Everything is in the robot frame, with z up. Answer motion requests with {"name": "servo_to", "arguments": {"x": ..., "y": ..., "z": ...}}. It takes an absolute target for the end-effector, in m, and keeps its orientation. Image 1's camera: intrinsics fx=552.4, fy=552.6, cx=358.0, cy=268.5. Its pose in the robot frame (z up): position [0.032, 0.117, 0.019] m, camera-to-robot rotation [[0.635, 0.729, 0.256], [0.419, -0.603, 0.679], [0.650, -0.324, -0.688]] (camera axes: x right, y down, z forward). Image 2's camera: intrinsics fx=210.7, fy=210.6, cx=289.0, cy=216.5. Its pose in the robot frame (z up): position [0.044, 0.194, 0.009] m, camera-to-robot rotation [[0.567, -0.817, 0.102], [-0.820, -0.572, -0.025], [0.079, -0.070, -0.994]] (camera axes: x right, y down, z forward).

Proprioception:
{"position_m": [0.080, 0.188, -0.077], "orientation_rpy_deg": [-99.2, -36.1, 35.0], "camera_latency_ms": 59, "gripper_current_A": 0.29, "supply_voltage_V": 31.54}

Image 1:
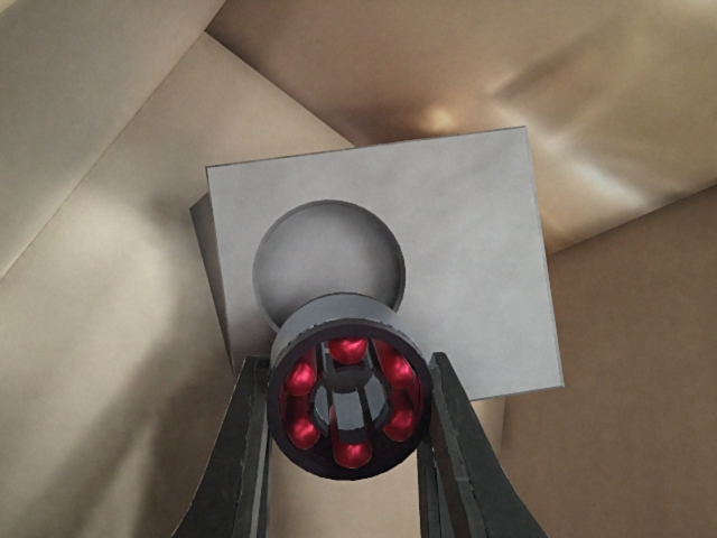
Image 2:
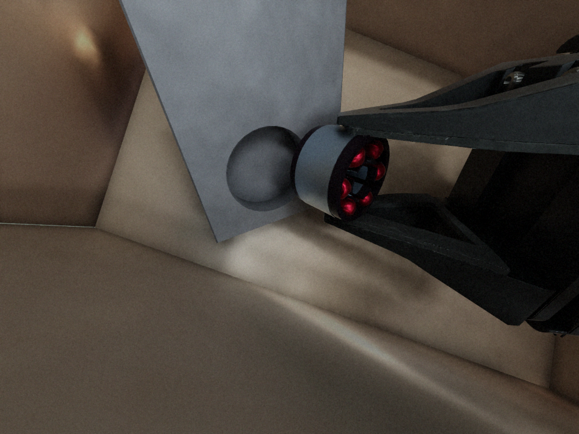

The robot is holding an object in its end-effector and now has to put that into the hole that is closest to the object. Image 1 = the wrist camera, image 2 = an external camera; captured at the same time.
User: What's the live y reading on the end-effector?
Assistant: 0.188 m
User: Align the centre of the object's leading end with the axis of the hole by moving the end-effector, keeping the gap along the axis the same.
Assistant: {"name": "servo_to", "arguments": {"x": 0.063, "y": 0.199, "z": -0.073}}
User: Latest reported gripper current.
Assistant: 0.29 A
